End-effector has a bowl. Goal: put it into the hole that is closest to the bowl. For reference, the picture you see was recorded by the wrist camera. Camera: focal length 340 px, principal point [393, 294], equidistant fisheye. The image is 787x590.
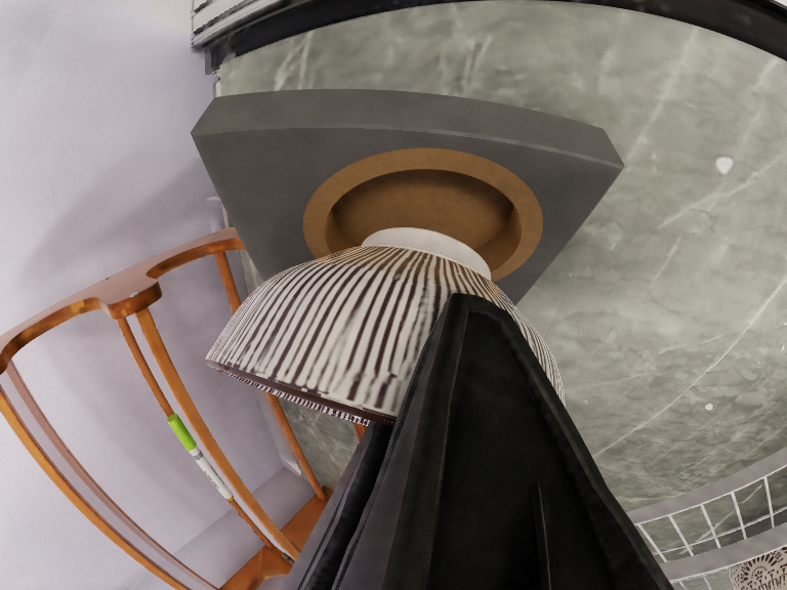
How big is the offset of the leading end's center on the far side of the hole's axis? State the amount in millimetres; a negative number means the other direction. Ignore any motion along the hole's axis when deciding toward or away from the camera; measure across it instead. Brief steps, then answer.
Leading end at [424, 267], hole at [423, 242]
Gap along the axis ≈ 10.4 mm
Pushed straight in, it lands at [424, 244]
Its miss has a component of 1.6 px away from the camera
Scale that way ≈ 1.5 px/mm
Offset = 1.6 / 1.5 = 1.1 mm
So: 1.1

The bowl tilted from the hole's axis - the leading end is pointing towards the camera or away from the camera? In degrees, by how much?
1° towards

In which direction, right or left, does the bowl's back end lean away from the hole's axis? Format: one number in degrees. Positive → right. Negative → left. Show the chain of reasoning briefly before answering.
Leading end at [424, 267]
50 mm back along its center line: [388, 400]
If it were straight, that would be at [425, 404]
The difference has a component of 37.9 px left
At about 3.15 px/mm, that's 37.9 / 3.15 = 12.0 mm
Its back end leans asin(12.0 / 50) = 14° that way, so its leading end points right
So: -14
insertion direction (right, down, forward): [0.03, -0.89, 0.45]
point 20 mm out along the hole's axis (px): [424, 288]
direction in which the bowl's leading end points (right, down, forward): [0.27, -0.88, 0.39]
